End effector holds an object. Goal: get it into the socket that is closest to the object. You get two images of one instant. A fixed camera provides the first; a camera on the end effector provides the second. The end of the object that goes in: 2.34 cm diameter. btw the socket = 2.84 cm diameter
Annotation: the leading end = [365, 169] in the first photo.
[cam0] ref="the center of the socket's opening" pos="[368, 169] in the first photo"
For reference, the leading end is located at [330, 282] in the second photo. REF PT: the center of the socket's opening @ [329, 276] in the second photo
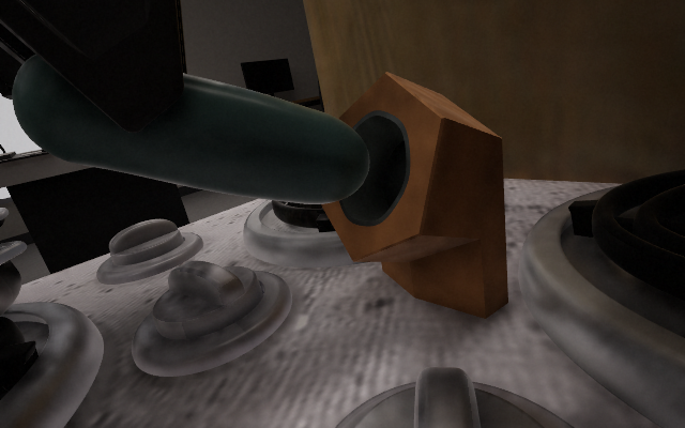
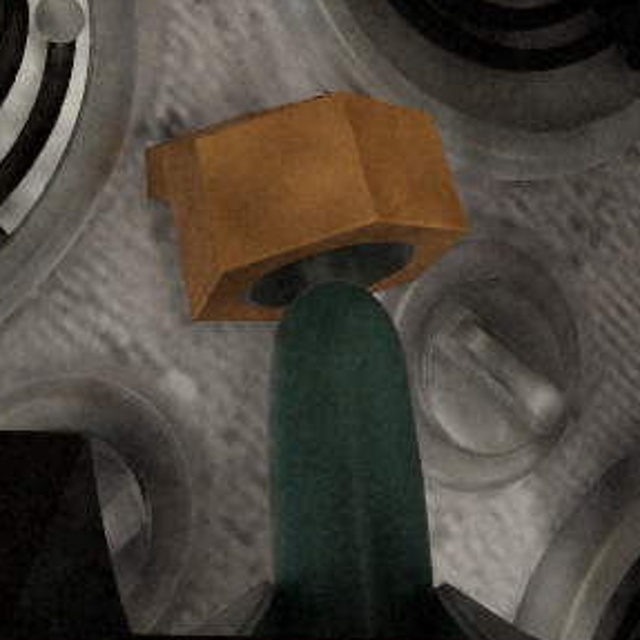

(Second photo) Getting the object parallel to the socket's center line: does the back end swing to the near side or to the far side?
Far side
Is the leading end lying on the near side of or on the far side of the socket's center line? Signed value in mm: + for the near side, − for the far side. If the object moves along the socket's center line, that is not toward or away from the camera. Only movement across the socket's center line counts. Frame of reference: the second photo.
0
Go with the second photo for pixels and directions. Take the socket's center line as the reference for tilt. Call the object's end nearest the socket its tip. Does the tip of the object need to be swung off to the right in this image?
No.
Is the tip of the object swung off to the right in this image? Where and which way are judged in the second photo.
Yes.
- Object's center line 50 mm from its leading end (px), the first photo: [155, 122]
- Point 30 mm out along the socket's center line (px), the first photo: [262, 148]
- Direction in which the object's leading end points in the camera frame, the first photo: [0.90, 0.14, 0.41]
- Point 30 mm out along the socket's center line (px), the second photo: [377, 465]
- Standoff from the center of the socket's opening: 1 mm
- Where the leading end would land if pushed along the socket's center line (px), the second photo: [329, 277]
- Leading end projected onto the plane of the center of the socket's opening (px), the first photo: [368, 170]
